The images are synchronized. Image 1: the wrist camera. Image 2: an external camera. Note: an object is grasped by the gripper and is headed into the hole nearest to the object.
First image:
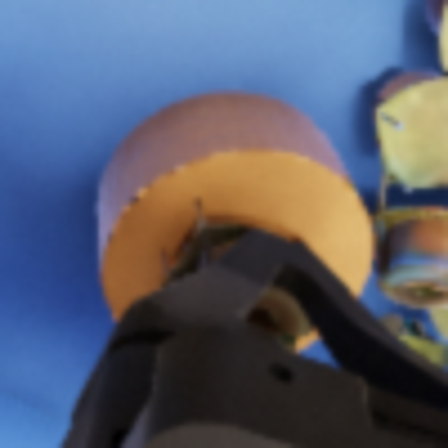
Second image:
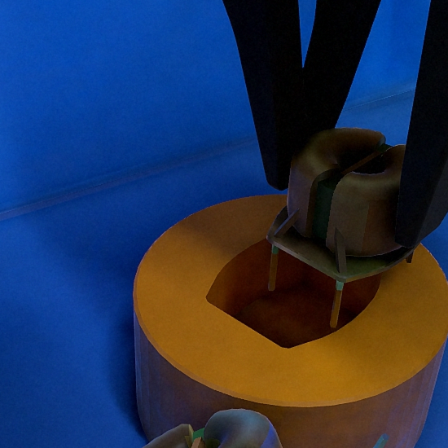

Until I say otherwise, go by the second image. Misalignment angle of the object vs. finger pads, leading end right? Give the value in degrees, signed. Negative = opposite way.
0

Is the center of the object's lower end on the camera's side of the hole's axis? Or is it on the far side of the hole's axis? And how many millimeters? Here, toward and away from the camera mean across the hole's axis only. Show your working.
The second image: leading end at (343, 274), hole at (299, 281)
The first image: leading end at (234, 247), hole at (240, 271)
Let g be the gap along the axis, d the offset away from the second image's camera, and s the offset to the right in the second image
s ≈ 8.9 mm
In the second image it looks 2.3 mm out along the axis: 0.76 g + 0.65 d - 0.02 s = 2.3
In the first image it looks 0.1 mm across the axis (right is positive): -0.98 d + 0.18 s = 0.1
Solving: g = 1.9 mm, d = 1.5 mm
Answer: Far side, 1.5 mm

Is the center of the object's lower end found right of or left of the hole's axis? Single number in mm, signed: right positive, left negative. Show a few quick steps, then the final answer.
Leading end at (343, 274), hole at (299, 281)
Gap along the axis ≈ 2.0 mm
Pushed straight in, it lands at (341, 281)
Its miss has a component of 42.4 px right
Scale that way ≈ 4.76 px/mm
Offset = 42.4 / 4.76 = 8.9 mm
Answer: 8.9
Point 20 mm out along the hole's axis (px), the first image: (255, 326)
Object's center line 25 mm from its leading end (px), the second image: (359, 174)
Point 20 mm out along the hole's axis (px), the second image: (308, 203)
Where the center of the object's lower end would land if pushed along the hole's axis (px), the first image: (233, 242)
